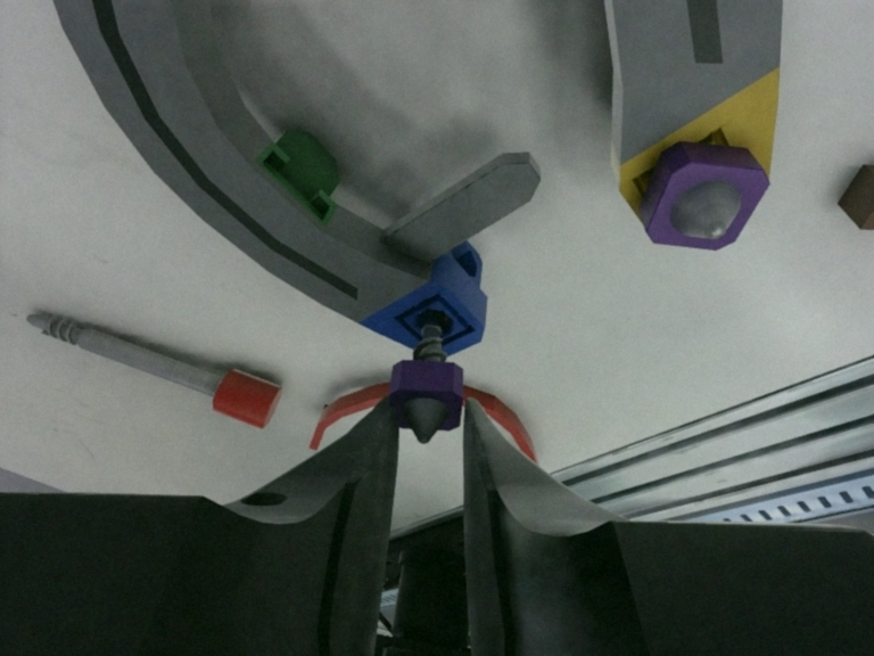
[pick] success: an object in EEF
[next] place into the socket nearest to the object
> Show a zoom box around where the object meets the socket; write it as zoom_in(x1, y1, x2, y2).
zoom_in(370, 290, 490, 410)
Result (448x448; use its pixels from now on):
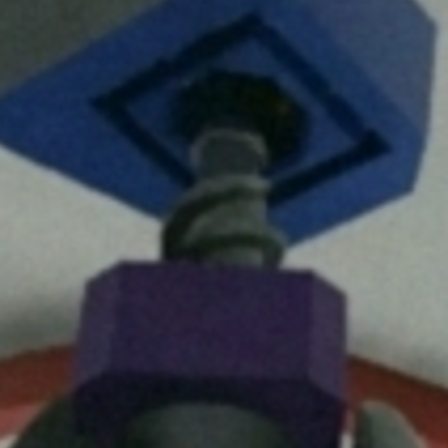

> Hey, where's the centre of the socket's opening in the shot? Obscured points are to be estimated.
(237,126)

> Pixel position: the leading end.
(230,133)

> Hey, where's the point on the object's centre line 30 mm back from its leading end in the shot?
(210,410)

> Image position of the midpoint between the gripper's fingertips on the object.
(210,378)

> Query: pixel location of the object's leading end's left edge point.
(196,129)

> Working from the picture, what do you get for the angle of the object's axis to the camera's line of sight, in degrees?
47 degrees

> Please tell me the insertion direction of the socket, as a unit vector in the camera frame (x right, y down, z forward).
[0.13, -0.70, 0.70]

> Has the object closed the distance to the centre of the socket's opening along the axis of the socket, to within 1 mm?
Yes

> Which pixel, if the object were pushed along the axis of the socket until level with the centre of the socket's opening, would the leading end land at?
(231,129)

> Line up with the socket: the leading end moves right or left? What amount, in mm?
Right, 0.5 mm

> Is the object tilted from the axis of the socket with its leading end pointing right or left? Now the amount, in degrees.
Left, 5 degrees

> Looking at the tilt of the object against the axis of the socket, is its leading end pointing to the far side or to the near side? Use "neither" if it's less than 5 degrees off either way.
neither

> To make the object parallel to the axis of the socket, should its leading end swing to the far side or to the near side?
Far side

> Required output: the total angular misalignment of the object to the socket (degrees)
6 degrees
